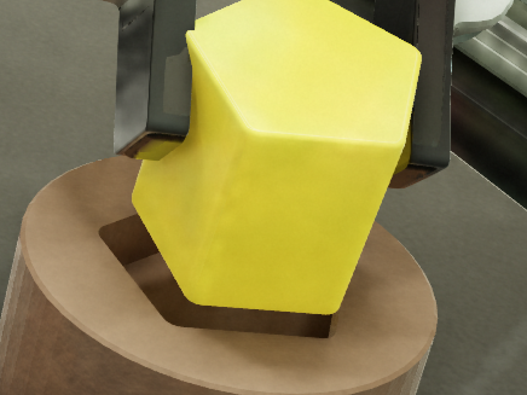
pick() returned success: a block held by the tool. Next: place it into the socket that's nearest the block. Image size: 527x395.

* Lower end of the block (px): [248, 235]
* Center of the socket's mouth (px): [231, 265]
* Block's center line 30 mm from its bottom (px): [294, 108]
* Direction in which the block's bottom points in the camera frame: [-0.23, 0.72, 0.65]
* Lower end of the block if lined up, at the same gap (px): [241, 227]
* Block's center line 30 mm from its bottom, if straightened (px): [290, 85]
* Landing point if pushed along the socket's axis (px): [238, 273]
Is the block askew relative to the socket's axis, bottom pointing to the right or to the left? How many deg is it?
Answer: Left, 3 degrees
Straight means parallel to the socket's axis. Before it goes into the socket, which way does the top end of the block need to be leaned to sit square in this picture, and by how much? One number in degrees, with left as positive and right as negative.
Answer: 3°
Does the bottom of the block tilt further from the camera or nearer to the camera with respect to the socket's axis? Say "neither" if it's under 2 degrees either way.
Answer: Further
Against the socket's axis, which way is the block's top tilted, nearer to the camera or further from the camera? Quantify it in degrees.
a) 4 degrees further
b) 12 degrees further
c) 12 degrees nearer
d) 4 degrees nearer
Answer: c
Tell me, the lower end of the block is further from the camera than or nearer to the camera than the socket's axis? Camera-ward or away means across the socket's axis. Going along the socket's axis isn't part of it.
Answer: Nearer
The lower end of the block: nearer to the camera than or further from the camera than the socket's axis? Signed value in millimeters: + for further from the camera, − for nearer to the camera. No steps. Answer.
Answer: -2
